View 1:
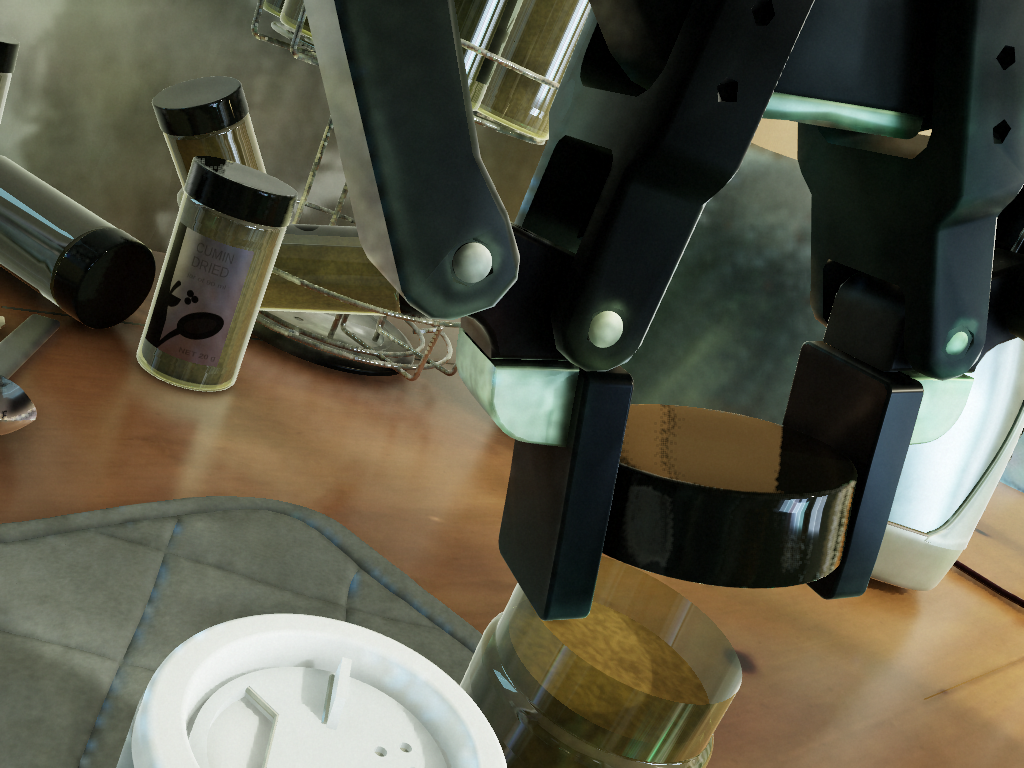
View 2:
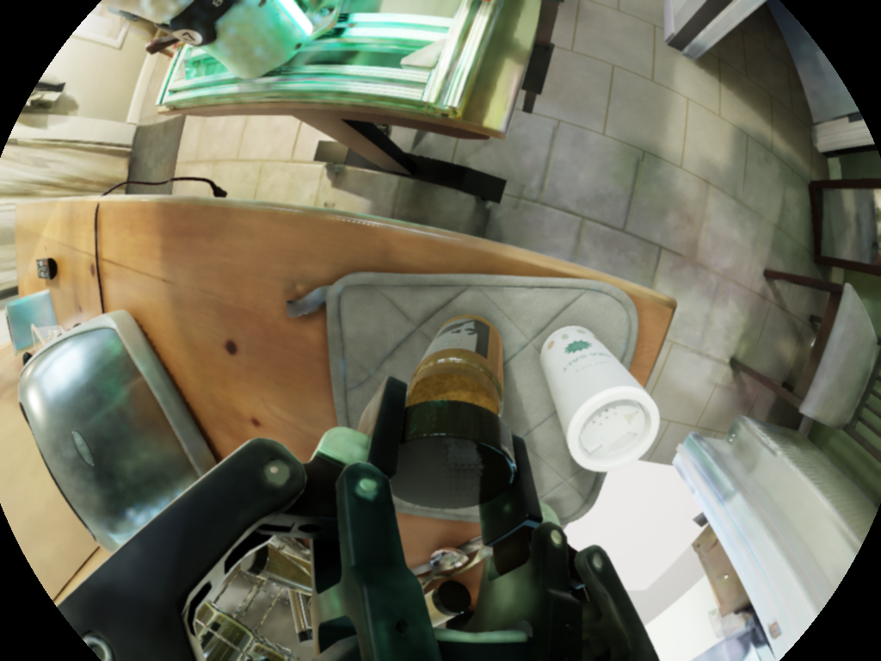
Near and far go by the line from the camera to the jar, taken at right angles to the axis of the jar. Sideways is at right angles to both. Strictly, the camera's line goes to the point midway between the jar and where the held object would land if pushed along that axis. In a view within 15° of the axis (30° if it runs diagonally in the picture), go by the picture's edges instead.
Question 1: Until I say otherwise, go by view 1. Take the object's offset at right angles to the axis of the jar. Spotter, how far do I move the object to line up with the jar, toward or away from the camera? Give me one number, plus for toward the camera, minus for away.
-2.5 mm
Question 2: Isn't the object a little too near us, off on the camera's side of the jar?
Yes
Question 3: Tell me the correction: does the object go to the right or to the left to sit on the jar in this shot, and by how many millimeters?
To the left, 2.1 millimeters
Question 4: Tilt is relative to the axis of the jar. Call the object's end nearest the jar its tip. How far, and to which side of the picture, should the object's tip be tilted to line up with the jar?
17° to the left
